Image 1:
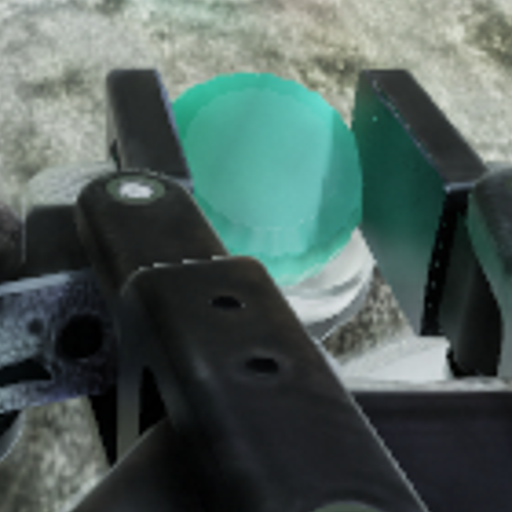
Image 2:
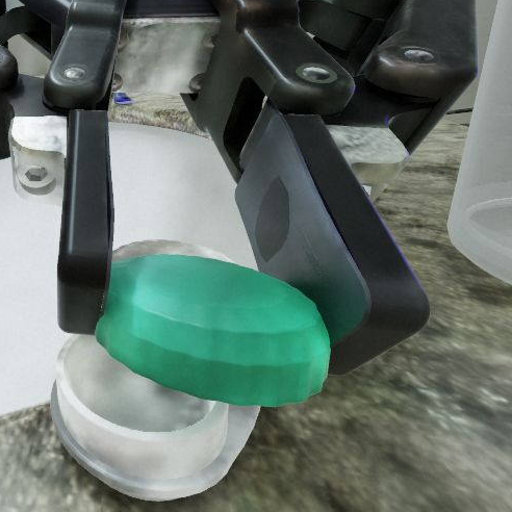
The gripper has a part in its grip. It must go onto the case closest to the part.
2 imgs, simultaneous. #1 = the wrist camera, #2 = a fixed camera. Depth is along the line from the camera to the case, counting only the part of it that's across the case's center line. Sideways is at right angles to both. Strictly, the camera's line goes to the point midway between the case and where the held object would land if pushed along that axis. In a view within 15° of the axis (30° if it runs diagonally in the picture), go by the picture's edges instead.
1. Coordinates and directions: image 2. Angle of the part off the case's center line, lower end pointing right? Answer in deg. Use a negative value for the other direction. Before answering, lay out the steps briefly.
Lower end at (194, 338)
10 mm back along its center line: (199, 278)
If it were straight, that would be at (196, 283)
The difference has a component of 3.9 px right
At about 7.43 px/mm, that's 3.9 / 7.43 = 0.5 mm
Its back end leans asin(0.5 / 10) = 3° that way, so its lower end points left
So: -3

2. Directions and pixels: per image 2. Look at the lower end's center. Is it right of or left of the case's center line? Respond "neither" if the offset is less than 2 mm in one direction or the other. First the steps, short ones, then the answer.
Lower end at (194, 338), case at (136, 368)
Gap along the axis ≈ 6.9 mm
Pushed straight on, it lands at (193, 373)
Its miss has a component of 58.2 px right
Scale that way ≈ 6.71 px/mm
Offset = 58.2 / 6.71 = 8.7 mm
So: Right

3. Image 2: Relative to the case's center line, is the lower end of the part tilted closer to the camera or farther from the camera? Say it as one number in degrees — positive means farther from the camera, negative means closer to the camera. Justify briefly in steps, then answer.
If it were straight, the part would be seen about 52° from end-on
It's seen about 64° from end-on
Its back end leans 64 - 52 = 12° farther from the camera, so its lower end points closer to the camera
So: -12

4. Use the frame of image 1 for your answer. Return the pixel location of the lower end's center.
(247, 188)

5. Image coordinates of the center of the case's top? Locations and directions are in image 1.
(292, 220)

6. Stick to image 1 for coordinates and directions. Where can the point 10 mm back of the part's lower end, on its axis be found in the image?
(261, 157)

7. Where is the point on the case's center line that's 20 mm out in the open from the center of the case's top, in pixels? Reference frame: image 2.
(134, 263)

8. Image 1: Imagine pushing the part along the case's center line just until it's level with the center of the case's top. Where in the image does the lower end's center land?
(234, 215)
